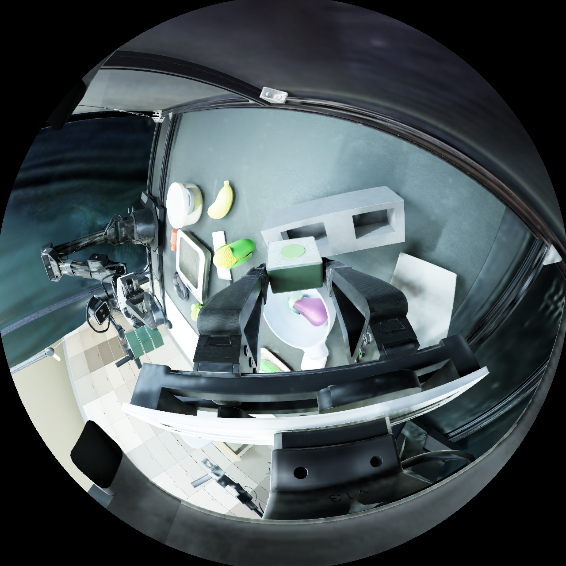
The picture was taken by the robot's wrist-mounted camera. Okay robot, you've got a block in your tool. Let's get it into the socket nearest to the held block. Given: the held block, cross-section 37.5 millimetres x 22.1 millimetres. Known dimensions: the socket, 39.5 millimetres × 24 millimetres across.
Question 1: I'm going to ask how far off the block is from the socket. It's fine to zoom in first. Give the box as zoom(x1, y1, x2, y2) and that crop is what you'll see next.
zoom(230, 200, 350, 320)
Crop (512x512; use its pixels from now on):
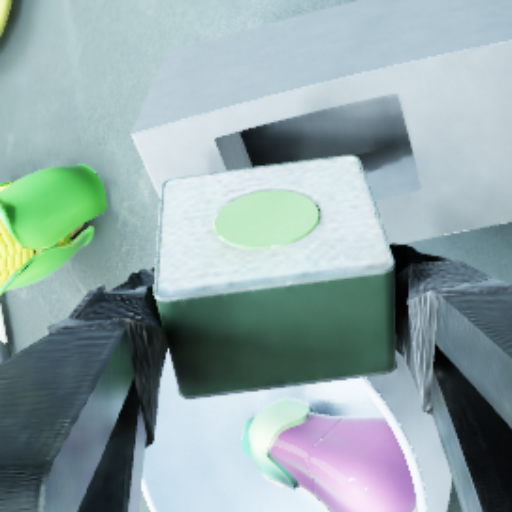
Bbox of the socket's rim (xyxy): [213, 92, 422, 228]

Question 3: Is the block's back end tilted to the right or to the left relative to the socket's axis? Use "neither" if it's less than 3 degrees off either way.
Right

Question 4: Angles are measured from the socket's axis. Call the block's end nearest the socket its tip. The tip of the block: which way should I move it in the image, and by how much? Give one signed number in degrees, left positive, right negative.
-7°

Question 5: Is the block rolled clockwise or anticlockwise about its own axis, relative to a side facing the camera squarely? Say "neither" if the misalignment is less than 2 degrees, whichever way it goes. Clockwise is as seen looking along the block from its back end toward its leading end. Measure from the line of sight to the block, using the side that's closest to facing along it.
neither

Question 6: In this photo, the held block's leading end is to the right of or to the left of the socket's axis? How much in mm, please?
10.1 mm left

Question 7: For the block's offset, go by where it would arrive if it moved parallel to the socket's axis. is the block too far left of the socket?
yes
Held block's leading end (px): (266, 213)

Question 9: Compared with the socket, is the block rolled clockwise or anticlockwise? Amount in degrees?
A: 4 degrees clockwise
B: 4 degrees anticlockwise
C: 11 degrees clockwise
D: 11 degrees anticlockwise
C

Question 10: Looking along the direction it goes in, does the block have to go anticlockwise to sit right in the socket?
Yes
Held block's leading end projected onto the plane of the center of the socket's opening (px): (272, 166)
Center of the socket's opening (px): (319, 163)

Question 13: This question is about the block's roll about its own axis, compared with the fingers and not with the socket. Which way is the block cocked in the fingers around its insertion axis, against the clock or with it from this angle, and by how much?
Against the clock, 5°

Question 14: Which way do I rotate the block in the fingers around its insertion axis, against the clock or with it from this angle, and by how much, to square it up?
With the clock, 5°
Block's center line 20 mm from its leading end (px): (274, 273)
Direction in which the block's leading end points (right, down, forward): [-0.03, -0.65, 0.76]

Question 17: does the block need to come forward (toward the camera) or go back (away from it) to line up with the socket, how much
forward, 1.7 mm

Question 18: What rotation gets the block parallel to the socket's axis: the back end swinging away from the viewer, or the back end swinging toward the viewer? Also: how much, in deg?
1 degree away
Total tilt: 8 degrees
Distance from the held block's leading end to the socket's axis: 10.2 mm
